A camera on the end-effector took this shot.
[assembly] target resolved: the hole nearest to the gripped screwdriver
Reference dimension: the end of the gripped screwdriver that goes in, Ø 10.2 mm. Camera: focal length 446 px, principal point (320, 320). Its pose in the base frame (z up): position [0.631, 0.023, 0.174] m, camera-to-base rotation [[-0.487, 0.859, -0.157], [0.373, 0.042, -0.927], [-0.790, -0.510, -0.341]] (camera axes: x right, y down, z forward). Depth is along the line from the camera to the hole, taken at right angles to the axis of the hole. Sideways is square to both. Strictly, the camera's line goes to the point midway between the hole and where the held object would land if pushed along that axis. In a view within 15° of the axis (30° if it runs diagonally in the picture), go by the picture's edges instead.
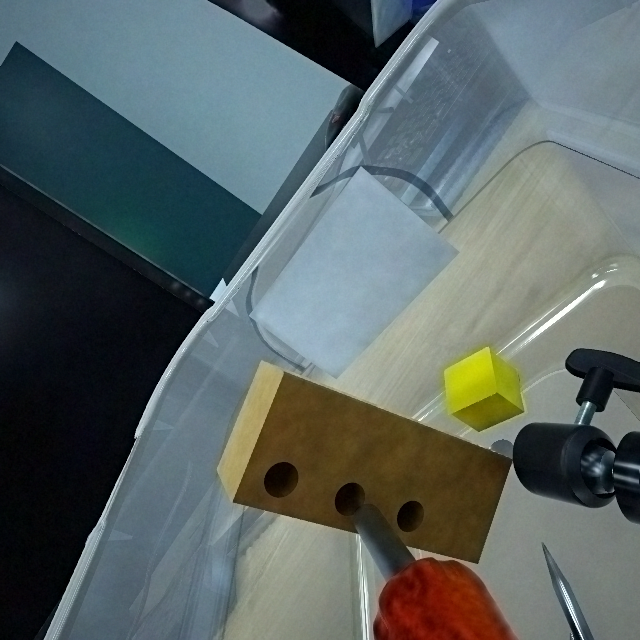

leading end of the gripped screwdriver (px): (366, 517)
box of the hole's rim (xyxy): [334, 482, 365, 515]
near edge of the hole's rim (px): (339, 489)
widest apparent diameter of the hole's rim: 35 px
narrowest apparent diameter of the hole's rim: 29 px
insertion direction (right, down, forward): [-0.37, -0.04, 0.93]
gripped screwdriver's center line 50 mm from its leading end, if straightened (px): (461, 608)
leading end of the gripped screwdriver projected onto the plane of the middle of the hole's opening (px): (351, 503)
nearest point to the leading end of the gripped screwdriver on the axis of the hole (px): (364, 513)
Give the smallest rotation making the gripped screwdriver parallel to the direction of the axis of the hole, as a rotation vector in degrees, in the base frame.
[-11, 0, 4]
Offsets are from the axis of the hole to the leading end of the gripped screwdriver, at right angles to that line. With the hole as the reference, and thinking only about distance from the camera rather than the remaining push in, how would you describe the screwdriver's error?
Further from the camera than the target
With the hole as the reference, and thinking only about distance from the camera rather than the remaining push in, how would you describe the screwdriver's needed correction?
Closer to the camera
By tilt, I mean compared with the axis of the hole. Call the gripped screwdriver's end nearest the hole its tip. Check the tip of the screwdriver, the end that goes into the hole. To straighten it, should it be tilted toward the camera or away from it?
Toward the camera
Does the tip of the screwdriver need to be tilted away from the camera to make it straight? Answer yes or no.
no
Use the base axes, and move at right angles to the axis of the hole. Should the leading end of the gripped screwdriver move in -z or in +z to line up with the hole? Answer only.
+z
